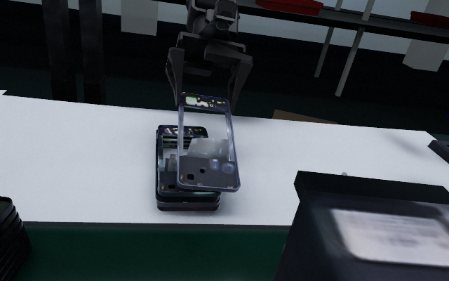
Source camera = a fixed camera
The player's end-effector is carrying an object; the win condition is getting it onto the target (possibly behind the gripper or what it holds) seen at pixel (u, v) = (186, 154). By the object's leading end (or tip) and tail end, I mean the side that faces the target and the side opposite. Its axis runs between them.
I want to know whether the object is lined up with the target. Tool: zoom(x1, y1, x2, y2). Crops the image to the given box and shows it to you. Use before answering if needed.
zoom(110, 70, 270, 230)
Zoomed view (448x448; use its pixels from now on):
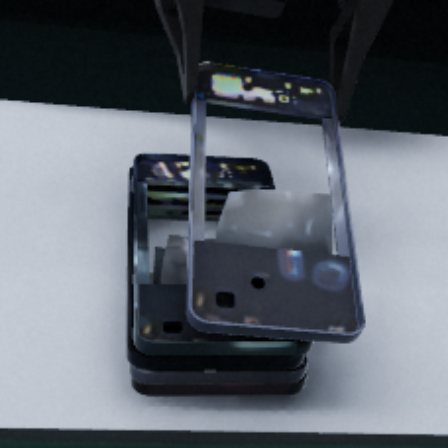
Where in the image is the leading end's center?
(268, 193)
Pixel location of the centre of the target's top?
(212, 235)
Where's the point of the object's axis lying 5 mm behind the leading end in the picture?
(270, 186)
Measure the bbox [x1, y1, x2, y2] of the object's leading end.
[184, 69, 363, 346]
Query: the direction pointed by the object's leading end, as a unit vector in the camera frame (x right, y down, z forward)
[-0.26, 0.66, 0.71]
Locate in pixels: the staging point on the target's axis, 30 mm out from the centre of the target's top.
(218, 183)
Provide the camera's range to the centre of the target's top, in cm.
44.0 cm
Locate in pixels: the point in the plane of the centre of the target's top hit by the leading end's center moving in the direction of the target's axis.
(261, 241)
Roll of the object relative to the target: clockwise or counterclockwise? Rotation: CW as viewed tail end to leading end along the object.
Clockwise
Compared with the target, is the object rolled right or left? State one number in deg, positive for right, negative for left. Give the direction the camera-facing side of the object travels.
-2
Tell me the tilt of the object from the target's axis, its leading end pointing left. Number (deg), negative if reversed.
6
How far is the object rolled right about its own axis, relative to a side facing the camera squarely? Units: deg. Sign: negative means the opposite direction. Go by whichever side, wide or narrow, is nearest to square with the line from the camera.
16
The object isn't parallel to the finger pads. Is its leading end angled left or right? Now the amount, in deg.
Can't tell exactly from this view: somewhere between 4° left and 28° right. A closer look or another angle would help.
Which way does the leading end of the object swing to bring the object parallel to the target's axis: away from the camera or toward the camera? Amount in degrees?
Toward, 17°
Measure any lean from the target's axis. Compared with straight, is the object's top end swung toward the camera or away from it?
The top end is swung toward the camera.
